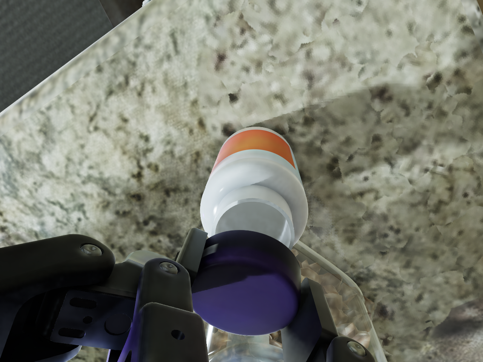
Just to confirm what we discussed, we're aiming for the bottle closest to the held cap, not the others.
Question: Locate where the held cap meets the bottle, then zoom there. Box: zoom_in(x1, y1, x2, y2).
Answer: zoom_in(140, 120, 370, 350)
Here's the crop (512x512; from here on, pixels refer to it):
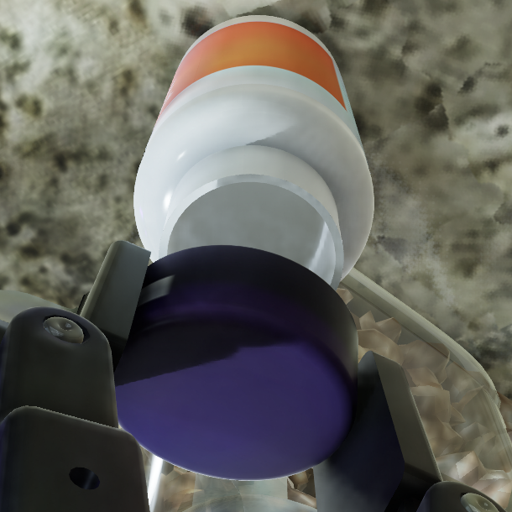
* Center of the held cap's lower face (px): (237, 333)
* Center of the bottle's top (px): (250, 259)
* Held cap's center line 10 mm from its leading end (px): (228, 381)
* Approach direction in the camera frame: [0.05, -0.33, 0.94]
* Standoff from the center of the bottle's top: 1.70 cm
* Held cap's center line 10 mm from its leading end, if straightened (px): (235, 369)
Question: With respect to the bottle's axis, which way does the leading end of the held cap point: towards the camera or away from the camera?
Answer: Towards
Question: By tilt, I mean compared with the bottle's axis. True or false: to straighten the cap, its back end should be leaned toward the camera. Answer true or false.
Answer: true
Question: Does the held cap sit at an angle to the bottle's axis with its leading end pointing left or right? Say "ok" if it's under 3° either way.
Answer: Right
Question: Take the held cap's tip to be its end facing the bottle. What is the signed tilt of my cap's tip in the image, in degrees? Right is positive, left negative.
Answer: 5°
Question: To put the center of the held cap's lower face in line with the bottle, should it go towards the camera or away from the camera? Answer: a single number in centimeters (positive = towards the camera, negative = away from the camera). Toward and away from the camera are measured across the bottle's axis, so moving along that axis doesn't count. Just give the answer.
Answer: +0.49
